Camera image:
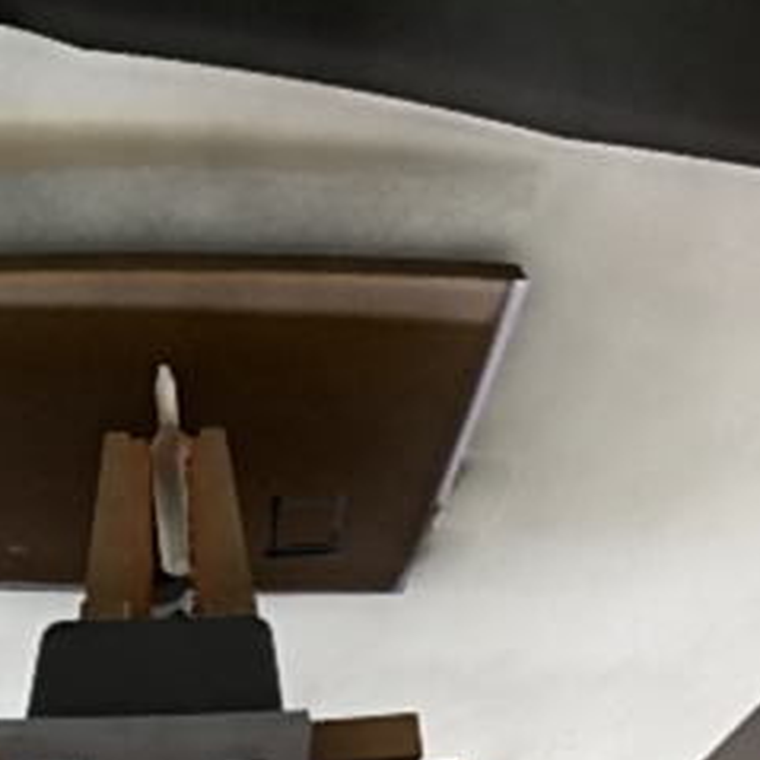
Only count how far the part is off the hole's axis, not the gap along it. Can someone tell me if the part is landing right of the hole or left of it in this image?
It's landing right of it.

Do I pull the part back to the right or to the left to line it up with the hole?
left

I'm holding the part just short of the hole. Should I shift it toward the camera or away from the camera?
I should shift it away from the camera.

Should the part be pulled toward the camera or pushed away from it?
pushed

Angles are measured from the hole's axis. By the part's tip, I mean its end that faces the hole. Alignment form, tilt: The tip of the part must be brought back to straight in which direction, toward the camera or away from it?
The tip must be brought back 4.9° toward the camera.
